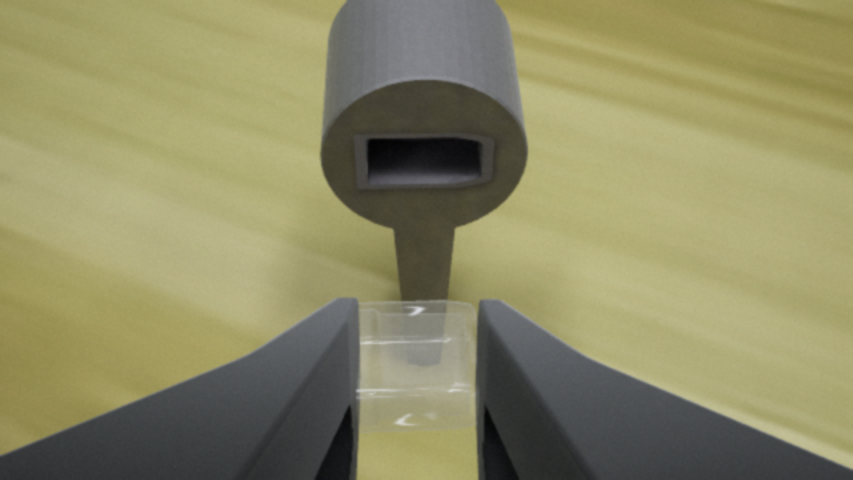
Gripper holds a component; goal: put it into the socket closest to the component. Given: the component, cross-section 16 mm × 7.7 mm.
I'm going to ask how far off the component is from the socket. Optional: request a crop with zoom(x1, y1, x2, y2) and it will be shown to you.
zoom(200, 0, 660, 460)
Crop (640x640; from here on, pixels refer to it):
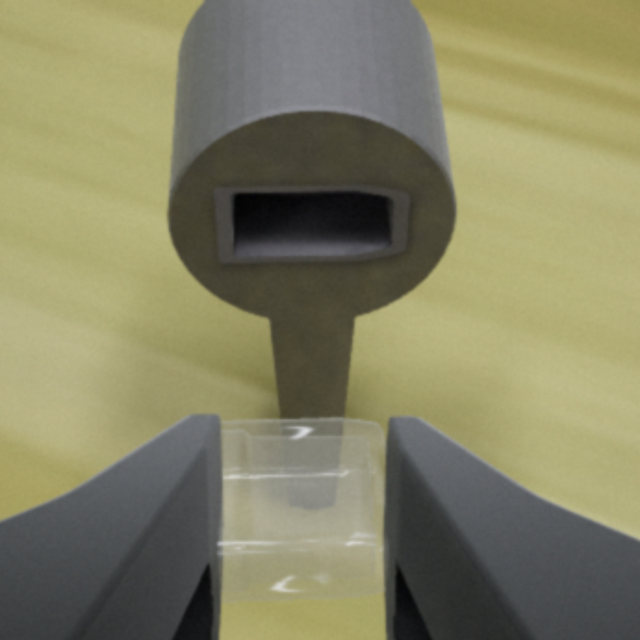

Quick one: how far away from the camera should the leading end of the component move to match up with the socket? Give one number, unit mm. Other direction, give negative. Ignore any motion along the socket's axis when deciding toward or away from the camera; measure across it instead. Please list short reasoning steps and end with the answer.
Leading end at [300, 440], socket at [312, 224]
Gap along the axis ≈ 31.2 mm
Pushed straight in, it lands at [294, 220]
Its miss has a component of 4.7 px towards the camera
Scale that way ≈ 6.73 px/mm
Offset = 4.7 / 6.73 = 0.7 mm
Answer: 0.7

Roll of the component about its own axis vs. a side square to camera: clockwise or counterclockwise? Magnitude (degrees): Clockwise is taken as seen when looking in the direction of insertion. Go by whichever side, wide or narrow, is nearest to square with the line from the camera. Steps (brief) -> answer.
Across its leading end, its midline runs from [218, 442] to [381, 437]
Square to the camera, that would run from [218, 440] to [381, 439]
So it's rolled about 2° counterclockwise
Answer: 2° counterclockwise

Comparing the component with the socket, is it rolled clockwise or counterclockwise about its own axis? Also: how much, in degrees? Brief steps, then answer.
Across its leading end, its midline runs from [218, 442] to [381, 437]
Matched to the socket, that would run from [218, 440] to [381, 439]
So it's rolled about 2° counterclockwise
Answer: 2° counterclockwise

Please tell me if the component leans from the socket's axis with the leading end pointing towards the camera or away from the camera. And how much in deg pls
5° away

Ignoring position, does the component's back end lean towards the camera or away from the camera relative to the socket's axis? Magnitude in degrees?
5° towards

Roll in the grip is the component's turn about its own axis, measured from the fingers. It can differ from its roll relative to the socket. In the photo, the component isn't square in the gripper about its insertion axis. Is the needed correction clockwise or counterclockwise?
Clockwise
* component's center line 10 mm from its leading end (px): [301, 520]
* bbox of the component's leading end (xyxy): [217, 410, 381, 469]
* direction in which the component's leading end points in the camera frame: [-0.01, -0.67, 0.74]
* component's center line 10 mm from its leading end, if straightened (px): [302, 526]
